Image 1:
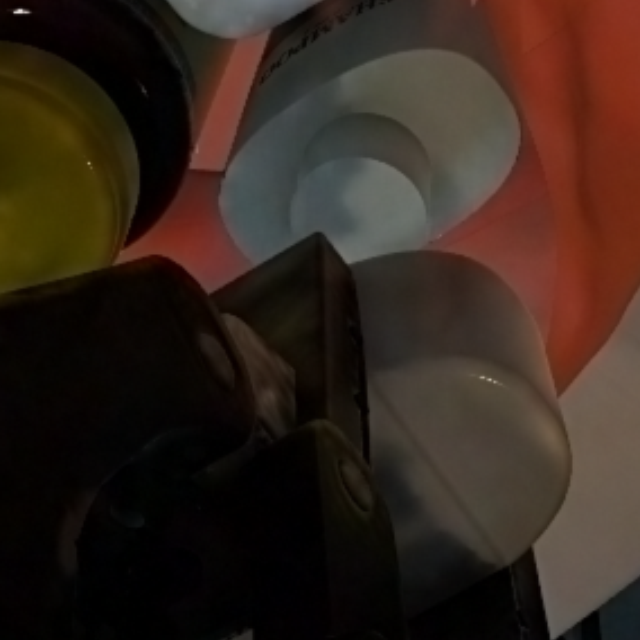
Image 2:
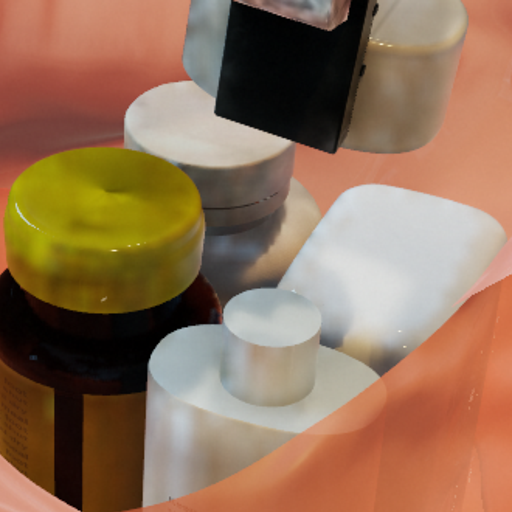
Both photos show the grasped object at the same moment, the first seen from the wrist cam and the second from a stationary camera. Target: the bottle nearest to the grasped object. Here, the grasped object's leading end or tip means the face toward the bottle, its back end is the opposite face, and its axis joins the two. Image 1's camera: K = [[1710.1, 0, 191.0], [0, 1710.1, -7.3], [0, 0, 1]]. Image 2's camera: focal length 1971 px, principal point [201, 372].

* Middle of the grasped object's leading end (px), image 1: [334, 404]
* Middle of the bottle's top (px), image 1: [358, 219]
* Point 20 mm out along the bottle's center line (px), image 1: [344, 296]
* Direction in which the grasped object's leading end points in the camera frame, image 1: [0.05, -0.33, 0.94]
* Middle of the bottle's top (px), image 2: [272, 316]
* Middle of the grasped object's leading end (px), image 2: [312, 86]
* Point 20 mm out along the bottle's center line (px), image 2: [279, 225]
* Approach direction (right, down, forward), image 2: [-0.04, 0.79, 0.62]
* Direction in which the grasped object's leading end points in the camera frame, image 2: [-0.13, 0.72, 0.69]
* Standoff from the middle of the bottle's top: 47.8 mm
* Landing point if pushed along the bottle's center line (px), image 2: [291, 315]
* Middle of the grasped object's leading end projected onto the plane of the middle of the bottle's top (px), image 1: [369, 197]

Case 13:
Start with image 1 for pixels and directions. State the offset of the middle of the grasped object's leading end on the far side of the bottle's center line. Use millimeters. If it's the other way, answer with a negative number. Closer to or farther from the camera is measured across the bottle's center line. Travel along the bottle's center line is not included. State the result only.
-3.5

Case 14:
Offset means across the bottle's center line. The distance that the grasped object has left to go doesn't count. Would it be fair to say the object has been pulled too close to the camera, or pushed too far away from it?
pulled

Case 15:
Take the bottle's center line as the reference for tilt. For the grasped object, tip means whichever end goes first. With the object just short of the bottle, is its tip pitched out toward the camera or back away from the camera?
Back away from the camera

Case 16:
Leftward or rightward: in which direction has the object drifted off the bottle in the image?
Rightward

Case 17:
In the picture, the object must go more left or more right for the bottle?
More left

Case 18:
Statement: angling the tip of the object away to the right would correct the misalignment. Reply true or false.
true
